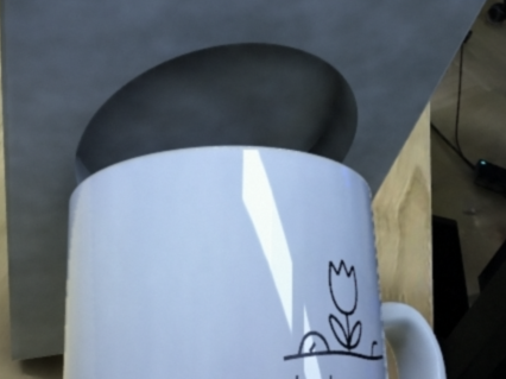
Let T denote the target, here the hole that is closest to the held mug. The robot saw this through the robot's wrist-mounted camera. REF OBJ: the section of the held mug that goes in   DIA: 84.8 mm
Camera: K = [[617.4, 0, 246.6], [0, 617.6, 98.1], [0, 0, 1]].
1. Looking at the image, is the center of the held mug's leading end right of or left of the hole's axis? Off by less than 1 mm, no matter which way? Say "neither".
Left

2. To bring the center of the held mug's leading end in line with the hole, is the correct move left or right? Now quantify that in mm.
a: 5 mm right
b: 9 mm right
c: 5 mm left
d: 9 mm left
a

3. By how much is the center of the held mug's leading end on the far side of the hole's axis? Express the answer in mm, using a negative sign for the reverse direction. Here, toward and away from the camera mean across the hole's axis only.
3

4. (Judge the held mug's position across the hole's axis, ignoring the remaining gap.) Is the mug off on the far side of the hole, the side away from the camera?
Yes

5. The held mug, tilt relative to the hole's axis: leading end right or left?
Right

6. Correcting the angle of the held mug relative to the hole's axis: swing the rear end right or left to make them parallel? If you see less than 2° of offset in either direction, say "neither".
Right

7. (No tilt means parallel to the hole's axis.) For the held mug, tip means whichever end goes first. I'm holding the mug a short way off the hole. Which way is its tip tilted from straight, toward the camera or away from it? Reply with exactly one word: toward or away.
toward

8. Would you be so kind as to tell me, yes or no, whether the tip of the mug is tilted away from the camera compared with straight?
No
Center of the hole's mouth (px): (223, 155)
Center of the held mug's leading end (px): (222, 205)
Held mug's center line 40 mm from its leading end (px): (226, 354)
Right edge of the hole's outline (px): (357, 113)
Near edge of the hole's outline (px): (193, 50)
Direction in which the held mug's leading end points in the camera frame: [-0.05, -0.87, 0.49]
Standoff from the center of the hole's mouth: 15 mm
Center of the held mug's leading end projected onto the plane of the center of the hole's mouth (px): (210, 166)
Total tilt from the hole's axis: 20°
